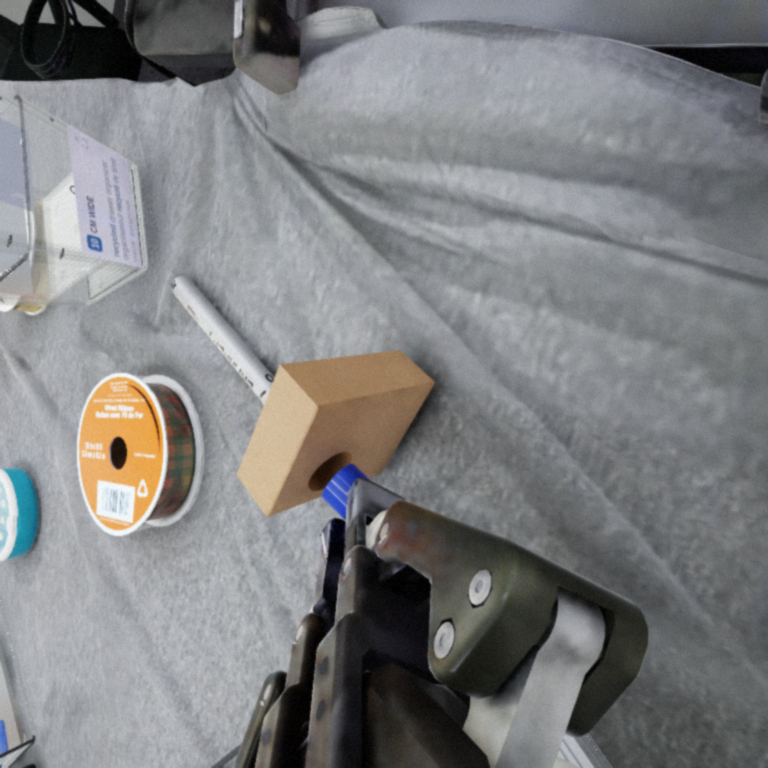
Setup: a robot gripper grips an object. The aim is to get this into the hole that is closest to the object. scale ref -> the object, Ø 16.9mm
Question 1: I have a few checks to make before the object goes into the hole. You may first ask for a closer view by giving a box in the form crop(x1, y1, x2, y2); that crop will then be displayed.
crop(270, 420, 380, 530)
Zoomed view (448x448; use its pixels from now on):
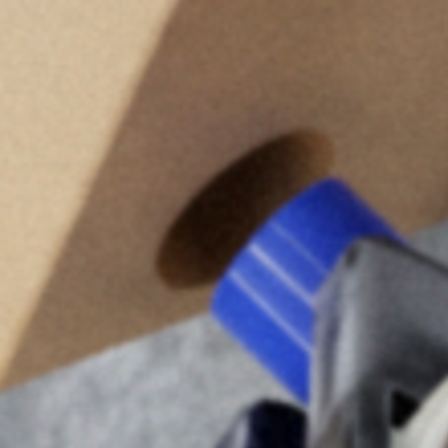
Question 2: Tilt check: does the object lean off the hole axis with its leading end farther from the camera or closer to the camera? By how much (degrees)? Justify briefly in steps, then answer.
If it were straight, the object would be seen about 67° from end-on
It's seen about 76° from end-on
Its tail end leans 76 - 67 = 9° farther from the camera, so its leading end points closer to the camera
=> 9° closer
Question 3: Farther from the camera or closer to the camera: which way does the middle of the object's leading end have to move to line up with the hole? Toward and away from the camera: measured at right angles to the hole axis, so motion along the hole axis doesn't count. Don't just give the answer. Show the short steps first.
Leading end at [276, 246], hole at [247, 210]
Gap along the axis ≈ 7.8 mm
Pushed straight in, it lands at [225, 186]
Its miss has a component of 32.4 px closer to the camera
Scale that way ≈ 4.39 px/mm
Offset = 32.4 / 4.39 = 7.4 mm
=> Farther
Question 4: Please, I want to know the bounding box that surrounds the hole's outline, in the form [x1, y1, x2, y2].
[155, 129, 334, 289]
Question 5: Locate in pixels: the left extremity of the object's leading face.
[210, 315]
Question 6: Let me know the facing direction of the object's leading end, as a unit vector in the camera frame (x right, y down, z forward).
[-0.73, -0.61, 0.30]
